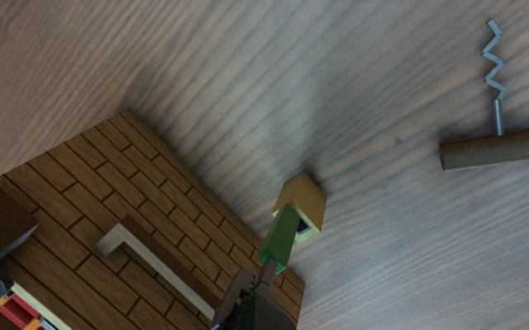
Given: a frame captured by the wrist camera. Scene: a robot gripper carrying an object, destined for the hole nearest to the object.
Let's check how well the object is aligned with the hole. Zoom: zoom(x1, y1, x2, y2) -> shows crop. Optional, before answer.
zoom(230, 160, 350, 280)
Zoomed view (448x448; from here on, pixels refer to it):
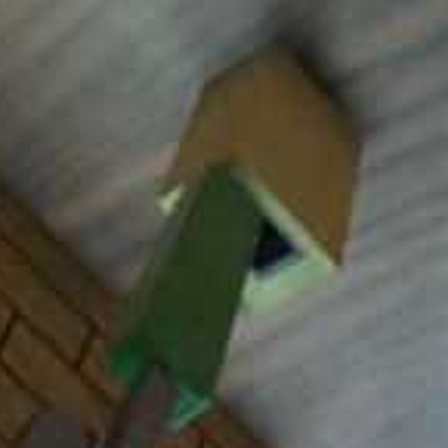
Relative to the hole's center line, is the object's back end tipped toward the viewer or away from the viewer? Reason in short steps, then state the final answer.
If it were straight, the object would be seen about 35° from end-on
It's seen about 21° from end-on
Its back end leans 35 - 21 = 14° toward the viewer, so its leading end points away from the viewer
Answer: toward
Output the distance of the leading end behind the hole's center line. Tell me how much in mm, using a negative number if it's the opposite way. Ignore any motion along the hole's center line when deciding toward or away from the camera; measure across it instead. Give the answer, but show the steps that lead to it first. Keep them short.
Leading end at (225, 196), hole at (249, 231)
Gap along the axis ≈ 5.5 mm
Pushed straight in, it lands at (232, 177)
Its miss has a component of 46.1 px toward the viewer
Scale that way ≈ 5.23 px/mm
Offset = 46.1 / 5.23 = 8.8 mm
Answer: -8.8
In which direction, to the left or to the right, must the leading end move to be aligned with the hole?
right
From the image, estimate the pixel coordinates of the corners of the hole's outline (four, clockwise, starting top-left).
(202, 211), (240, 187), (296, 251), (258, 273)
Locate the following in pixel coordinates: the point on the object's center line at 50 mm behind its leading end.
(172, 339)
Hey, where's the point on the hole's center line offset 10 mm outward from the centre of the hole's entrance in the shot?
(238, 268)
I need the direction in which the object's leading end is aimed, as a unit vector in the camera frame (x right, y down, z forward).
[0.19, -0.21, 0.96]
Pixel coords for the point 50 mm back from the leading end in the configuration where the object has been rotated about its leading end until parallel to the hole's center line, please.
(150, 420)
